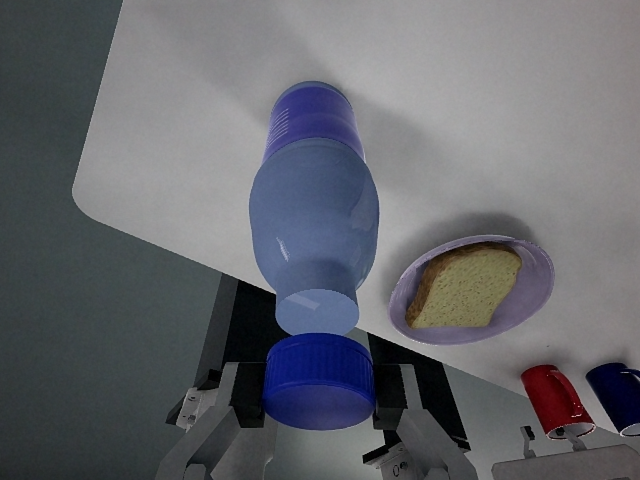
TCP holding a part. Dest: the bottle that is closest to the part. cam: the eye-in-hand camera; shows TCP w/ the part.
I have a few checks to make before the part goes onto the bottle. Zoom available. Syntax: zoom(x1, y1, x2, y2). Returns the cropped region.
zoom(240, 250, 440, 450)
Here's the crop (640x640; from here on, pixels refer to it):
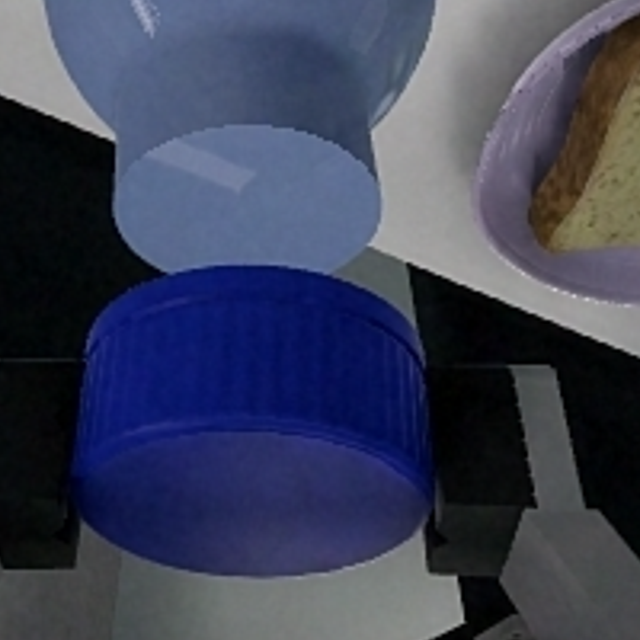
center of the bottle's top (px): (248, 214)
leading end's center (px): (254, 359)
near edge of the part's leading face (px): (251, 260)
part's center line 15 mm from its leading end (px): (250, 484)
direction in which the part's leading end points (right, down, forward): [0.03, -0.65, 0.76]
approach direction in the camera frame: [-0.03, -0.65, 0.76]
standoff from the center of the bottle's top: 16.2 mm
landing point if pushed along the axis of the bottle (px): (250, 246)
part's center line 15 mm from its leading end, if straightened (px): (259, 485)
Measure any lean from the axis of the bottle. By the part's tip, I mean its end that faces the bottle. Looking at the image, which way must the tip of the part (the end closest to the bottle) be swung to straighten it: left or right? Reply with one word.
left
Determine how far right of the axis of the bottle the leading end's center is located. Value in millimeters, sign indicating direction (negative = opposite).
0.2
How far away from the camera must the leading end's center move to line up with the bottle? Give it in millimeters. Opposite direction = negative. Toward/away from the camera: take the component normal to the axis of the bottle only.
-6.8
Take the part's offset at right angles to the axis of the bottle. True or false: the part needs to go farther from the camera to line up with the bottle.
False
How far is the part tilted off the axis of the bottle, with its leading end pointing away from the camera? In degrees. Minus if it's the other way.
0
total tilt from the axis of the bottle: 4°
